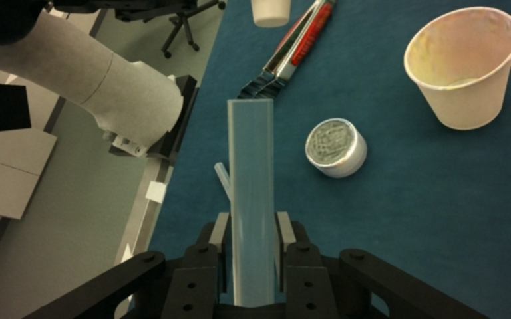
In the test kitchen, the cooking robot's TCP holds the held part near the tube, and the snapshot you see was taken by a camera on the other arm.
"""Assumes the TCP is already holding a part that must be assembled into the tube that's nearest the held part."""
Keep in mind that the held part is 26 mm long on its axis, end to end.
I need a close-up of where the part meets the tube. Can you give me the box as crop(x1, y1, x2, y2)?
crop(220, 0, 360, 140)
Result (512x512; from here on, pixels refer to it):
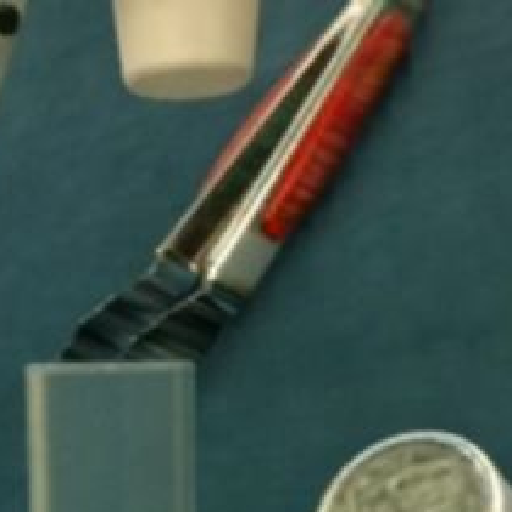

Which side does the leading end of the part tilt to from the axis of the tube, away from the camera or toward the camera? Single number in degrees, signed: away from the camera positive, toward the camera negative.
0

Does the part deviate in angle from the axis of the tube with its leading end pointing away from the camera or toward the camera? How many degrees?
0°
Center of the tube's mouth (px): [109, 362]
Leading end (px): [187, 85]
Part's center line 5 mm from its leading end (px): [186, 40]
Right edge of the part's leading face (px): [252, 82]
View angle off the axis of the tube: 90°
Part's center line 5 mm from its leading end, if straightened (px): [187, 40]
